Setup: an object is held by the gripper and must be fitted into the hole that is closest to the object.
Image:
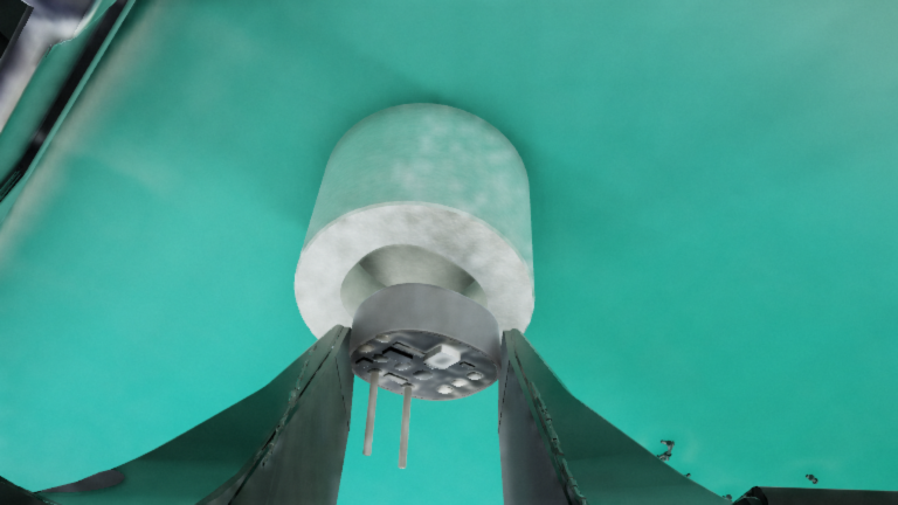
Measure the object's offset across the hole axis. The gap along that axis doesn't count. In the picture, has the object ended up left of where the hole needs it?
No

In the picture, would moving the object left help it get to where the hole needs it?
Yes

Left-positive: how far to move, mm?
2.9 mm

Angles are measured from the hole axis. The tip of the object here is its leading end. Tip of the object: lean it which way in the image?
Right

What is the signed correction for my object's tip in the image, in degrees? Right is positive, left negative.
2°

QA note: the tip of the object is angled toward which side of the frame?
Left

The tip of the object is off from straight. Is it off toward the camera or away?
toward

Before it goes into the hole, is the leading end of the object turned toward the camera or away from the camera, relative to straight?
toward

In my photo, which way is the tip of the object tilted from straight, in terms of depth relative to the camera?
Toward the camera

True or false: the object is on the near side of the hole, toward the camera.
True
